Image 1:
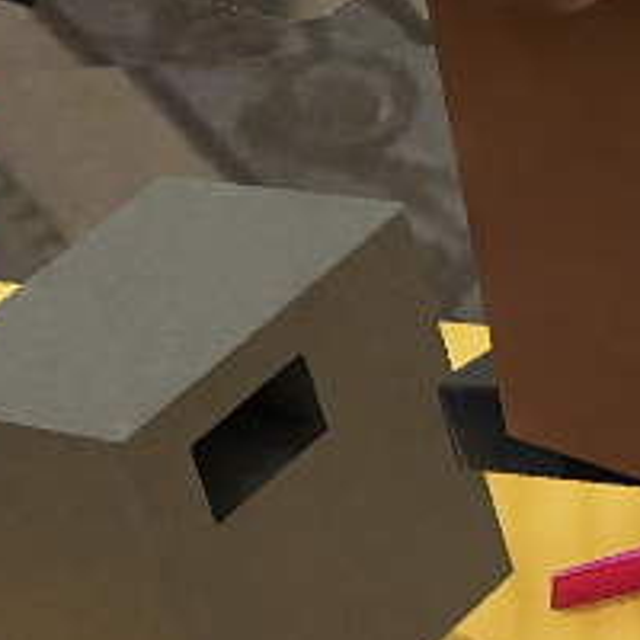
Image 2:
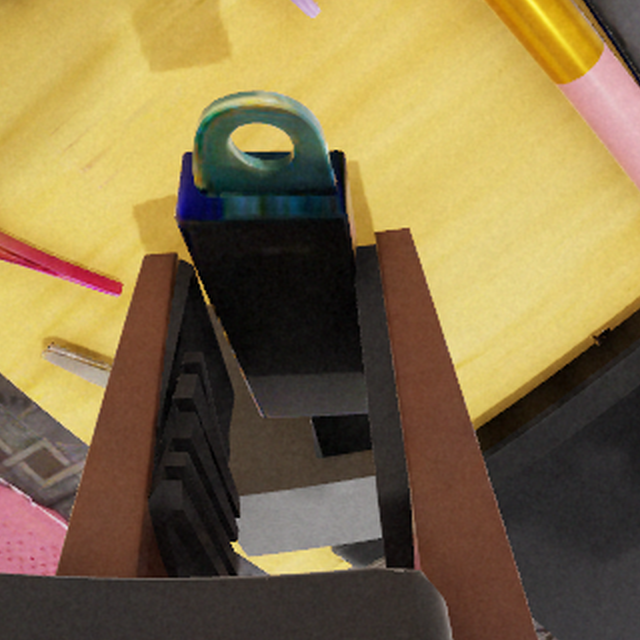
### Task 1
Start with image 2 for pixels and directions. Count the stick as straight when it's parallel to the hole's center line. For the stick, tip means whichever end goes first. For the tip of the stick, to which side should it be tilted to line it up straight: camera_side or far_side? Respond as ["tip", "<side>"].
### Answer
["tip", "camera_side"]
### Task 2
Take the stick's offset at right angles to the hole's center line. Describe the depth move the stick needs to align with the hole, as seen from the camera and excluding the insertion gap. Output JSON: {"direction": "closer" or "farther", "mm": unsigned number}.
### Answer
{"direction": "farther", "mm": 6.8}
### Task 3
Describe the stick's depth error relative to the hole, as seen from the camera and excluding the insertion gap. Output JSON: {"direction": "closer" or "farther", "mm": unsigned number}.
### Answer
{"direction": "closer", "mm": 6.8}
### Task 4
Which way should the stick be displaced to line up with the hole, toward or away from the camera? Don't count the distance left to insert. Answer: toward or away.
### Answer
away
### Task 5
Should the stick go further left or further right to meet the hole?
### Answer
right
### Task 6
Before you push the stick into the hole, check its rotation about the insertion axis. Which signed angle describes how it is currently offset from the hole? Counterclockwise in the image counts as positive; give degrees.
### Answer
-7°
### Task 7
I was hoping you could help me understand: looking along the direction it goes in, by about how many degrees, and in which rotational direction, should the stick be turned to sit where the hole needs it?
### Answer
7° counterclockwise
